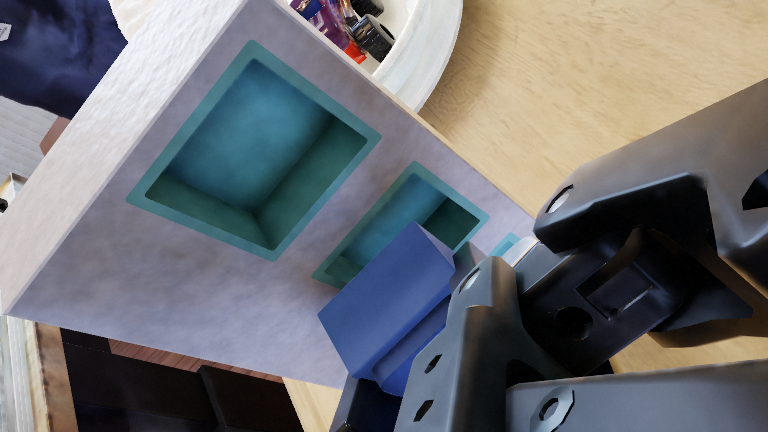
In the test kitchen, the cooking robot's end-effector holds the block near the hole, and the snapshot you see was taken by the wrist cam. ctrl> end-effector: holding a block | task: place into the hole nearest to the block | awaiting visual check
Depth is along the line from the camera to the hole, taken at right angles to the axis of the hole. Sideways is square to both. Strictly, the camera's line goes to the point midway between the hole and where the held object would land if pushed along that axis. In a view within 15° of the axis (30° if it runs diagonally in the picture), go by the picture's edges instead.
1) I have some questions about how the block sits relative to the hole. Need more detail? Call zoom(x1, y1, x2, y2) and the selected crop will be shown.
zoom(230, 42, 620, 432)
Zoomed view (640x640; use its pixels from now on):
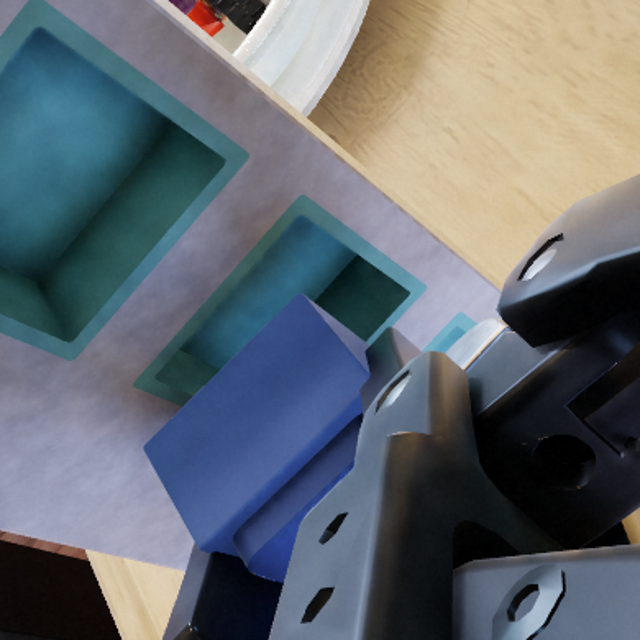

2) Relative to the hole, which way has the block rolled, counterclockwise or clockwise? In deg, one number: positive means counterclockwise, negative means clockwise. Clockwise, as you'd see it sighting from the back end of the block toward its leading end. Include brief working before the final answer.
Across its leading end, its midline runs from (204, 475) to (353, 331)
Matched to the hole, that would run from (209, 477) to (349, 329)
So it's rolled about 4° clockwise
Final answer: -4

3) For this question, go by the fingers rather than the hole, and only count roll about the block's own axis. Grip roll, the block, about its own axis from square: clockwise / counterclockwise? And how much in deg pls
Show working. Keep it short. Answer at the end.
Across its leading end, its midline runs from (204, 475) to (353, 331)
Square in the fingers, that would run from (208, 477) to (349, 329)
So it's rolled about 4° clockwise
Final answer: Clockwise, 4 degrees

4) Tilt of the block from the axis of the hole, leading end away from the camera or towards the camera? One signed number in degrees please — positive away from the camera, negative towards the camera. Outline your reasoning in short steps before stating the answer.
Leading end at (277, 404)
10 mm back along its center line: (311, 451)
If it were straight, that would be at (311, 451)
The difference has a component of 0.5 px away from the camera
At about 3.79 px/mm, that's 0.5 / 3.79 = 0.1 mm
Its back end leans asin(0.1 / 10) = 1° that way, so its leading end points towards the camera
Final answer: -1

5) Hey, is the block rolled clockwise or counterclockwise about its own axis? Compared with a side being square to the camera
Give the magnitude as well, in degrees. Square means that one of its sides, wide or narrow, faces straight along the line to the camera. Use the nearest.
Counterclockwise, 14 degrees

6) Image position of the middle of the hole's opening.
(289, 333)

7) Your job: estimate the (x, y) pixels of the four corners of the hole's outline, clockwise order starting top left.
(300, 212), (411, 292), (280, 432), (152, 378)

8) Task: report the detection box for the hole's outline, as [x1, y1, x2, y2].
[152, 212, 411, 432]

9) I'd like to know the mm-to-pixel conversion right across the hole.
6.4

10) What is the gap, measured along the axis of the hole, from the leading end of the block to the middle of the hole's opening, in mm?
10.2 mm

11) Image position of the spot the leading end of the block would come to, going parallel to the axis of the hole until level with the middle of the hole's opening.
(246, 361)
